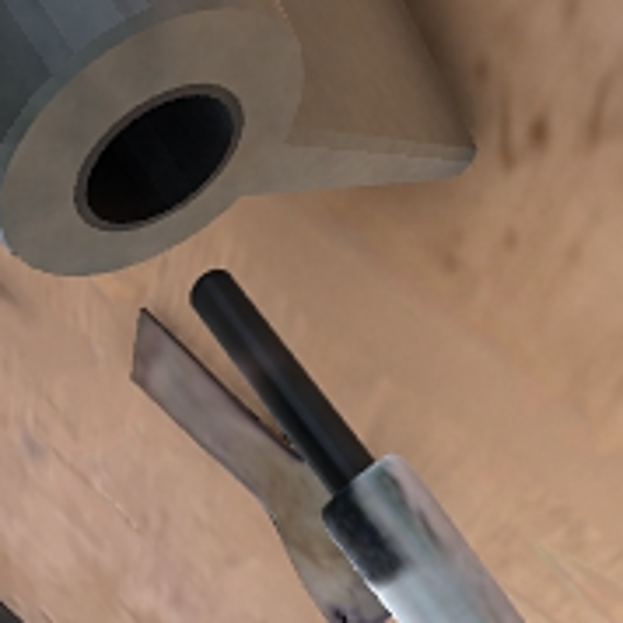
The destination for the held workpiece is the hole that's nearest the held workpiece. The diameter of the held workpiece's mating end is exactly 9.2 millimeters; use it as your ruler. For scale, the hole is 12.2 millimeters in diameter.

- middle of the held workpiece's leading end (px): (205, 282)
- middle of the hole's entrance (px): (162, 164)
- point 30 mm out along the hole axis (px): (395, 526)
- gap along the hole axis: 0.0068 m
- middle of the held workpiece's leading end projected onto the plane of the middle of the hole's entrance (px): (146, 192)
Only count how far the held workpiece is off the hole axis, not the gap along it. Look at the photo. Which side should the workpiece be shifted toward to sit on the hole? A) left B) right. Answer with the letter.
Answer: B
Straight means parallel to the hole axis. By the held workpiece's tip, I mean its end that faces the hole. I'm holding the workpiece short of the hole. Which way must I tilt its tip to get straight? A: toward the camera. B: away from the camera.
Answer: A
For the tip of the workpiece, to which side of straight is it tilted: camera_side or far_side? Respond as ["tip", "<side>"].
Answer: ["tip", "far_side"]
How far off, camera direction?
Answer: 1.9 mm too far from the camera.
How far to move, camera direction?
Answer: 1.9 mm toward the camera.
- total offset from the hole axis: 0.0028 m
